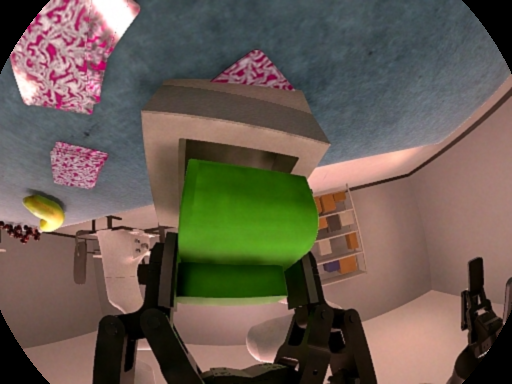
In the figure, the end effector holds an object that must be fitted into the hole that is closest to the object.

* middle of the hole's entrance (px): [230, 188]
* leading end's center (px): [237, 205]
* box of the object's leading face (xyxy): [186, 157, 306, 233]
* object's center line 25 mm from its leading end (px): [240, 243]
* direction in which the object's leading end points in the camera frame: [-0.10, -0.75, 0.65]
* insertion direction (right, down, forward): [-0.09, -0.78, 0.62]
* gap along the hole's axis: 10.1 mm
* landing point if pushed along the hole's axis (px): [237, 192]
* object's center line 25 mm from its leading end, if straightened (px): [239, 243]

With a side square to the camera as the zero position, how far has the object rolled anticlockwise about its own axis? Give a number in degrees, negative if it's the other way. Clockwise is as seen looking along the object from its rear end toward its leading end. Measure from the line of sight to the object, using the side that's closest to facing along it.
-15

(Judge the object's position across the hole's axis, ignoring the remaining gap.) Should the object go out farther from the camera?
No

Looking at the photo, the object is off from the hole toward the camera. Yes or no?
No

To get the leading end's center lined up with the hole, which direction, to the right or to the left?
left

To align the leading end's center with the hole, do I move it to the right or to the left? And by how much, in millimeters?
4.4 mm left

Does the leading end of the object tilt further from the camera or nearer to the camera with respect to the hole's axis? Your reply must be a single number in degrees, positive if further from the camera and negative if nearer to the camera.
2

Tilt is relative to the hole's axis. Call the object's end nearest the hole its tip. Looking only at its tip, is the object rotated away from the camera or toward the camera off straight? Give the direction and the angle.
Away from the camera, 2°
